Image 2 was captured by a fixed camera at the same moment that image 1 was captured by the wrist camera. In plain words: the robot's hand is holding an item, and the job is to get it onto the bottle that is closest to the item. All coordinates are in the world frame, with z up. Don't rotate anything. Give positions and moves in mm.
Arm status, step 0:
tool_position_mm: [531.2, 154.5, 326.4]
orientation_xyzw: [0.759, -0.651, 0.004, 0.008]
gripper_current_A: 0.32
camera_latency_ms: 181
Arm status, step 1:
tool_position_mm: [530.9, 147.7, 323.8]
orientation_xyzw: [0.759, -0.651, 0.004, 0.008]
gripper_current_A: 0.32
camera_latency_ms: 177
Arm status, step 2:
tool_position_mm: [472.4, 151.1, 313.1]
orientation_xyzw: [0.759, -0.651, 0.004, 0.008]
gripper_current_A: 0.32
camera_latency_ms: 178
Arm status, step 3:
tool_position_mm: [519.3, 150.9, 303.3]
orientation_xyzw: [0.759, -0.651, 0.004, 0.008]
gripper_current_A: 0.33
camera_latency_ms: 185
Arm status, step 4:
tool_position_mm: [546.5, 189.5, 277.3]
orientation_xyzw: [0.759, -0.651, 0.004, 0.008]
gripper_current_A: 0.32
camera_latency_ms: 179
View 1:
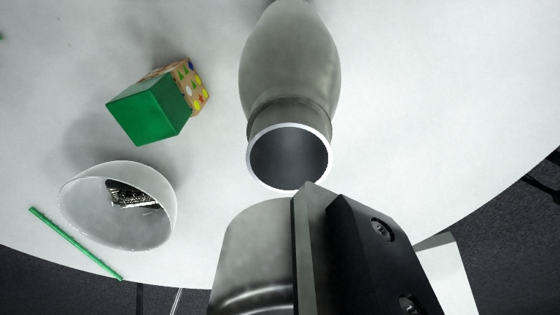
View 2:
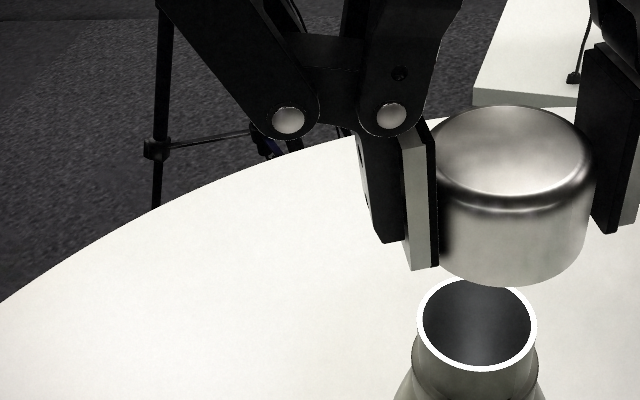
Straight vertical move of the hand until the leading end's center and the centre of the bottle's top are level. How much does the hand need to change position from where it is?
[0.0, 0.0, -28.9]
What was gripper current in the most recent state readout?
0.32 A
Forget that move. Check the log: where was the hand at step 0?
[531.2, 154.5, 326.4]
